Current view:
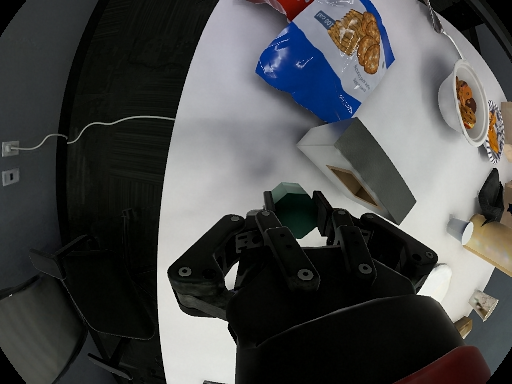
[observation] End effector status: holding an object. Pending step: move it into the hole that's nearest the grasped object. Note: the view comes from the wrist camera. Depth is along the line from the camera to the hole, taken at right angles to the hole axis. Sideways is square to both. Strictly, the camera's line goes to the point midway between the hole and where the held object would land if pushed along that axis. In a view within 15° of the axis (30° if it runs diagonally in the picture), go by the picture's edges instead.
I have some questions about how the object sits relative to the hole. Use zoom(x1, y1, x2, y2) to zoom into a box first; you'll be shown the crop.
zoom(220, 60, 430, 270)
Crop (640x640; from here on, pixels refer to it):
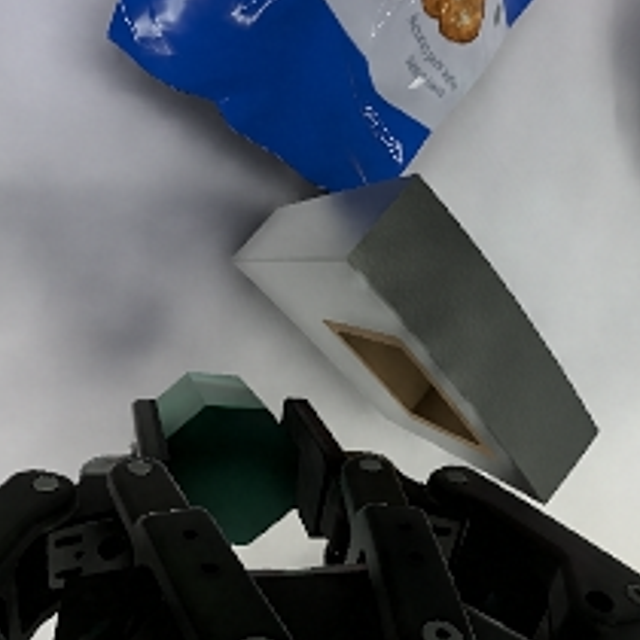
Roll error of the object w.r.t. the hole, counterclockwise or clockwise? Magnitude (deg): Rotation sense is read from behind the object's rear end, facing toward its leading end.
1° counterclockwise
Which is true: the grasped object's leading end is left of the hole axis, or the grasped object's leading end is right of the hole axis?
Left
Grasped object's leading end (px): (268, 410)
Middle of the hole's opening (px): (406, 384)
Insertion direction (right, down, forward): [0.66, -0.74, -0.12]
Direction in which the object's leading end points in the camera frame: [0.75, -0.64, -0.17]
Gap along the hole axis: 36.0 mm
